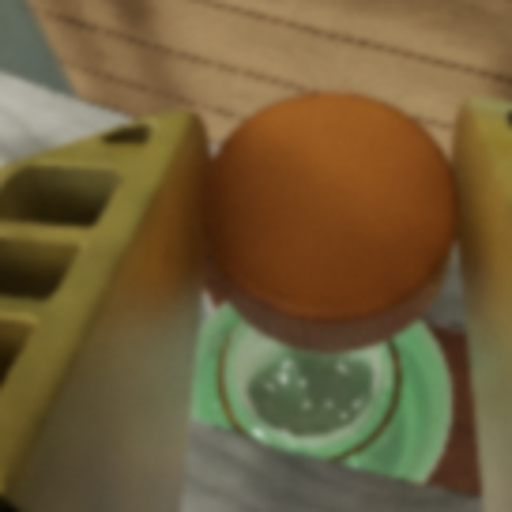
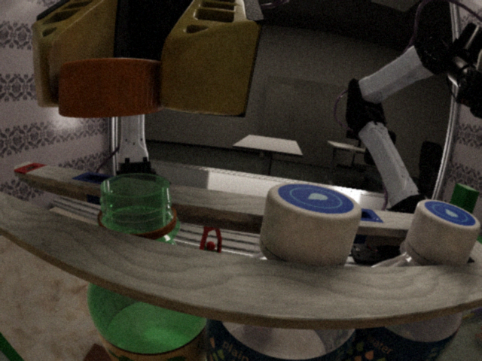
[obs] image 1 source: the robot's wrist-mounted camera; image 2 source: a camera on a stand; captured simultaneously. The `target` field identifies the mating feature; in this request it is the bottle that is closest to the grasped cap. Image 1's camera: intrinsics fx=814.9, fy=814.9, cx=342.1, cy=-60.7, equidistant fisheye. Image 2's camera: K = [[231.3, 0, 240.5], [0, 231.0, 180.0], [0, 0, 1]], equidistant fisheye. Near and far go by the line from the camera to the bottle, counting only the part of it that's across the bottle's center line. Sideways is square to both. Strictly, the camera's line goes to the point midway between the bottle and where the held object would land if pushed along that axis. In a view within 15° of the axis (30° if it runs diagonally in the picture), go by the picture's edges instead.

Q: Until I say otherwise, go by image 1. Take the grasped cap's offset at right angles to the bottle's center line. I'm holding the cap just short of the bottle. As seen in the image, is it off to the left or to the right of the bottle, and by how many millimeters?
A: To the right, 3 mm

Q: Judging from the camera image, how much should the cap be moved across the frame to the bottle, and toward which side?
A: 3 mm toward the left

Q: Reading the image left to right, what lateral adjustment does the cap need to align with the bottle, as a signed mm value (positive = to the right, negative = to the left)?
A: -3 mm

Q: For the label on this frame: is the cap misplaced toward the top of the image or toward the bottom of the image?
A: Top

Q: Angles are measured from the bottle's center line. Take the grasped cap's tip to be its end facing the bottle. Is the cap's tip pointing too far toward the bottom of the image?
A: Yes
